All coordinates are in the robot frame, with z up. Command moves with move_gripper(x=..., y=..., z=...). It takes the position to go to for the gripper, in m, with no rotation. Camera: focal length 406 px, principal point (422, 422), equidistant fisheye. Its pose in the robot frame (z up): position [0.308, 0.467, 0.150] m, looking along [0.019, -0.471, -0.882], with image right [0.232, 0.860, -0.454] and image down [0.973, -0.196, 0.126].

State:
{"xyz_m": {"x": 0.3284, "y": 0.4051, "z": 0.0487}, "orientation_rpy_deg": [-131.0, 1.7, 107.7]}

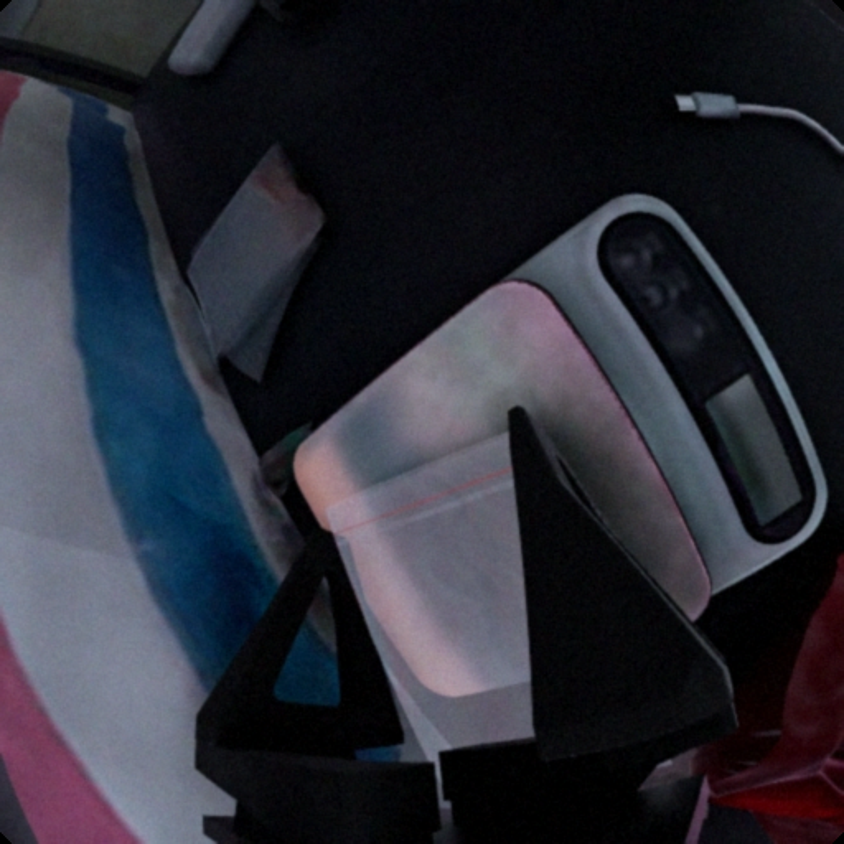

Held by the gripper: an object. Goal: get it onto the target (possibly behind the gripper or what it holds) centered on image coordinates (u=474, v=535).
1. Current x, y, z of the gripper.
{"x": 0.3284, "y": 0.4051, "z": 0.0487}

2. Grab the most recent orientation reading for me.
[-131.0, 1.7, 107.7]
